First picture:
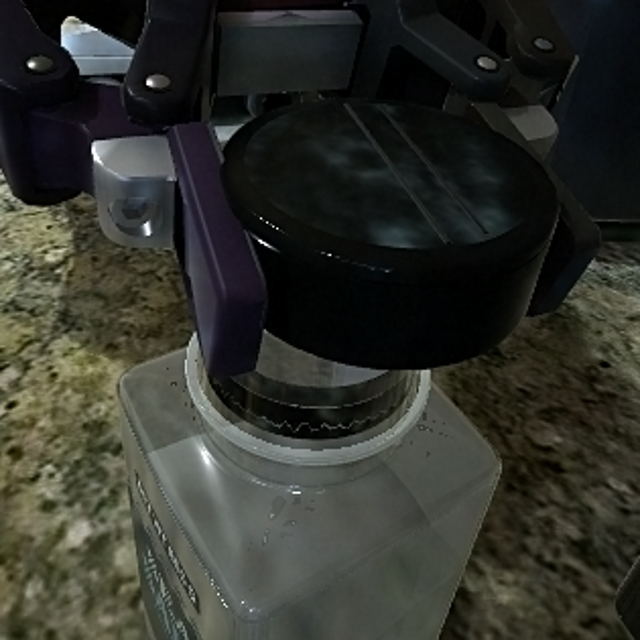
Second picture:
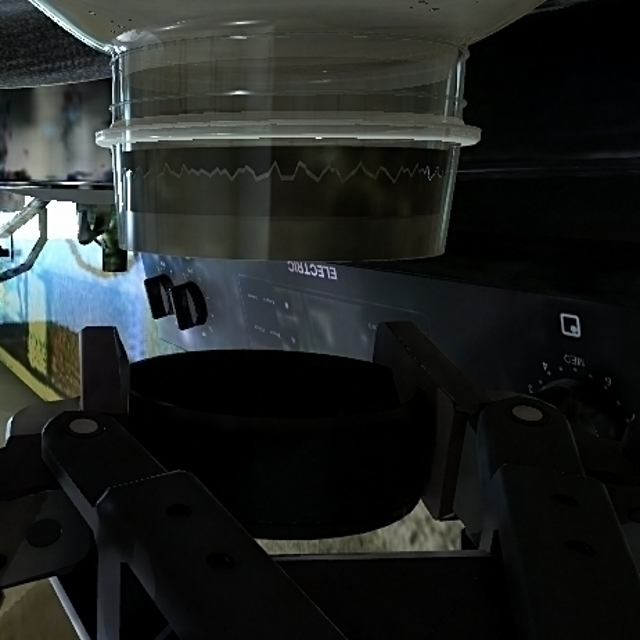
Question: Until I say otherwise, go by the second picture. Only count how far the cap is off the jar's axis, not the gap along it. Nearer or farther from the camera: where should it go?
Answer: nearer
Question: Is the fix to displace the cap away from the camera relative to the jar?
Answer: No
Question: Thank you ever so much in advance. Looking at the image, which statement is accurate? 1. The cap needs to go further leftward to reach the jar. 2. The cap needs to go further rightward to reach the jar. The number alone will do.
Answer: 2
